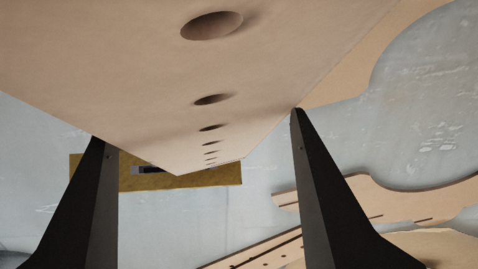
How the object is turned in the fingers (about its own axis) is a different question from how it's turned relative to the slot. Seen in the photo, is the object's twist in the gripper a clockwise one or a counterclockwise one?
It's a counterclockwise twist.
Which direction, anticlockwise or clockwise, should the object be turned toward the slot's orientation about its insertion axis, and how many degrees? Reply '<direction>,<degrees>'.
clockwise,11
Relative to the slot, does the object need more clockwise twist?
Yes.
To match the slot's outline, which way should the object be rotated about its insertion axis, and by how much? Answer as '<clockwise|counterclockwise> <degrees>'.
clockwise 11
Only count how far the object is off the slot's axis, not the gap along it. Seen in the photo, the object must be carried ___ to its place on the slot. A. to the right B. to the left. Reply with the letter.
B
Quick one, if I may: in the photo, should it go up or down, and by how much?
Down, 1.5 mm
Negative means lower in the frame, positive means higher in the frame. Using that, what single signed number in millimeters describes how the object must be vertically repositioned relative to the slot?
-1.5 mm
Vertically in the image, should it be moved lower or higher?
Lower
